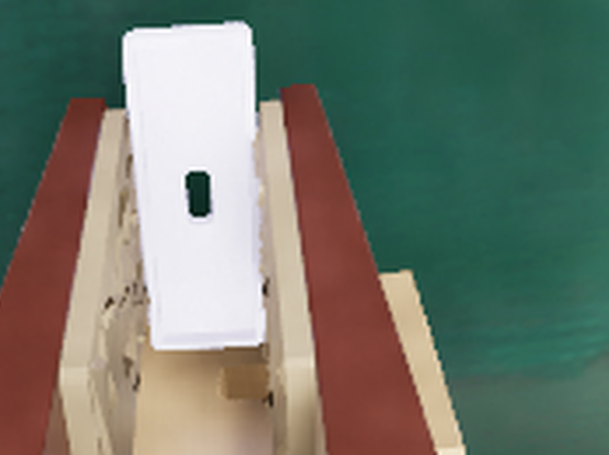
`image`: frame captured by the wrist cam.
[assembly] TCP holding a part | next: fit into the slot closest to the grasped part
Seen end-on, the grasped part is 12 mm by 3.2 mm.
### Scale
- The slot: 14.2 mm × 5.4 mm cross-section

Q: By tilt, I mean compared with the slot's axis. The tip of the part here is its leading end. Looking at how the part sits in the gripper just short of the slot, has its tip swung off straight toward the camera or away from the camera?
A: Its tip has swung 5° toward the camera.

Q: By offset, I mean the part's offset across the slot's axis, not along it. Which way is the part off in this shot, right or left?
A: It's off to the left.
